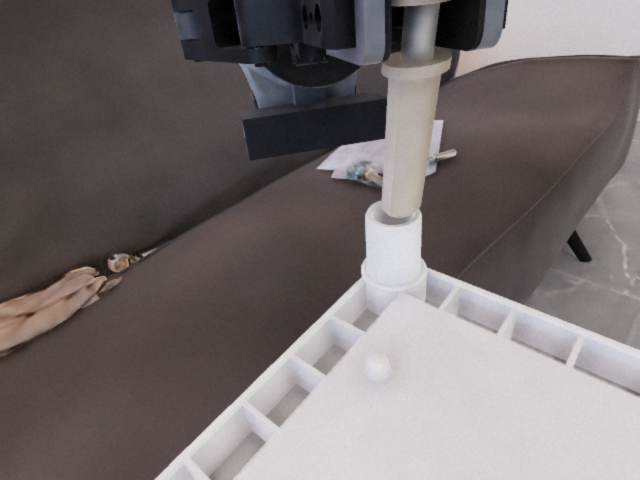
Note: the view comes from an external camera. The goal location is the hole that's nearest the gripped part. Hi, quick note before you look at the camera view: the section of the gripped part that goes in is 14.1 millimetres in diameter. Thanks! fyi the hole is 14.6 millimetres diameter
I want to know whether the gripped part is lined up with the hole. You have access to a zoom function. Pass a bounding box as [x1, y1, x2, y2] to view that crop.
[330, 40, 550, 260]
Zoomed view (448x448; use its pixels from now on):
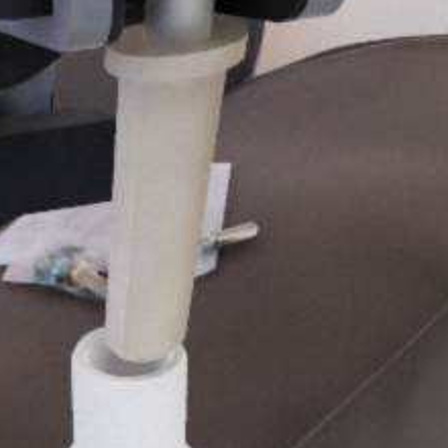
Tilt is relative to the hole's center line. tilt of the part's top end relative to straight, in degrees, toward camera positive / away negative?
+4°
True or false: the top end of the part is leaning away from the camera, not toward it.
False
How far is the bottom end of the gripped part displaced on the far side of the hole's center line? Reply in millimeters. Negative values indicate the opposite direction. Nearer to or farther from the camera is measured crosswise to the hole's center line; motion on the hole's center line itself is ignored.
-3
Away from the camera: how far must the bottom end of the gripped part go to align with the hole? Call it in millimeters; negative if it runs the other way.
3
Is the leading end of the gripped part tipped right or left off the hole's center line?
left
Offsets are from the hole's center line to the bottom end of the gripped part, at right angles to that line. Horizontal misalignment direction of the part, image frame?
right
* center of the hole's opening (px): (128, 350)
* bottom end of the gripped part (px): (143, 345)
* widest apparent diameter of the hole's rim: 88 px
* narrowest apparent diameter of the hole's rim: 48 px
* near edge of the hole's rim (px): (128, 375)
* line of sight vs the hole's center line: 56°
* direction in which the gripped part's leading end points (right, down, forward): [0.08, 0.75, 0.66]
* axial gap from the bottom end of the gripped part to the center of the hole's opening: 3 mm
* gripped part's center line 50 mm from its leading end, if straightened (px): (144, 36)
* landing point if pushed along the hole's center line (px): (143, 359)
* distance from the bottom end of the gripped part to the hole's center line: 4 mm
